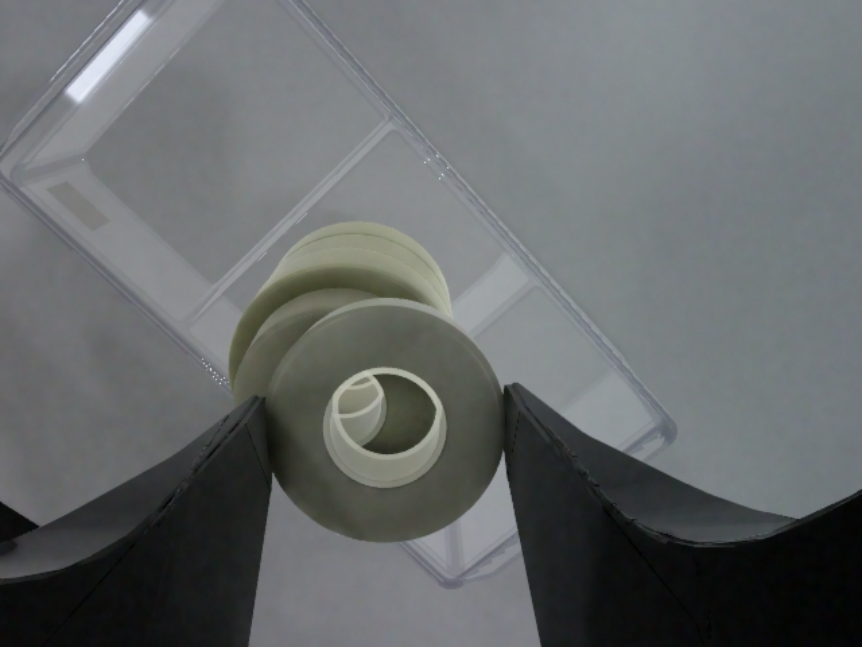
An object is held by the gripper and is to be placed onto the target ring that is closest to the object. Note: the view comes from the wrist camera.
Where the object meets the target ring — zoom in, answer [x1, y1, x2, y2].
[130, 130, 610, 610]
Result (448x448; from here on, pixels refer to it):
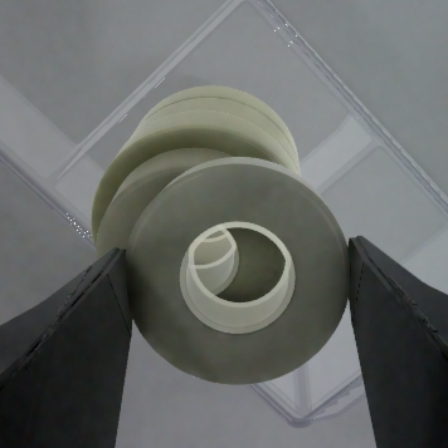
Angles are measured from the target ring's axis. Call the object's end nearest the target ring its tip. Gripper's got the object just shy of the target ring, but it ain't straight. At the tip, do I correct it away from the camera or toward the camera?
Toward
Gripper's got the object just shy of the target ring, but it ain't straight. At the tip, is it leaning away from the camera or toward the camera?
Away
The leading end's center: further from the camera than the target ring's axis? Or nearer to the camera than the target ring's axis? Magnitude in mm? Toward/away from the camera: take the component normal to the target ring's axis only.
7.2 mm nearer
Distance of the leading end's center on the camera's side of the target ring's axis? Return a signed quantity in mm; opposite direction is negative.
7.2
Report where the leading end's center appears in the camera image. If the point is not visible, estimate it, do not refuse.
(240, 257)
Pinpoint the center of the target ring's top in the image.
(190, 258)
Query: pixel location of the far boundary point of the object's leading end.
(224, 354)
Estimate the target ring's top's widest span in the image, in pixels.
191
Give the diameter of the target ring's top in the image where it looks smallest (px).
171
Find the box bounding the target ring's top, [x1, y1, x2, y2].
[95, 169, 285, 340]
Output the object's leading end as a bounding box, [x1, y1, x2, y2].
[137, 156, 341, 355]
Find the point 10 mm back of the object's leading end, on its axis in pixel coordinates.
(238, 268)
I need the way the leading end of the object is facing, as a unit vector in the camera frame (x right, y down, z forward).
[-0.03, -0.13, 0.99]
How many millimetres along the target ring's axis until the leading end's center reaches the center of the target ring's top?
10.5 mm
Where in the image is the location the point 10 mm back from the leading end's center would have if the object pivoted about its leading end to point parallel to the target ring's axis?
(238, 277)
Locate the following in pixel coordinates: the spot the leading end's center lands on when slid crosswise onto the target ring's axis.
(186, 278)
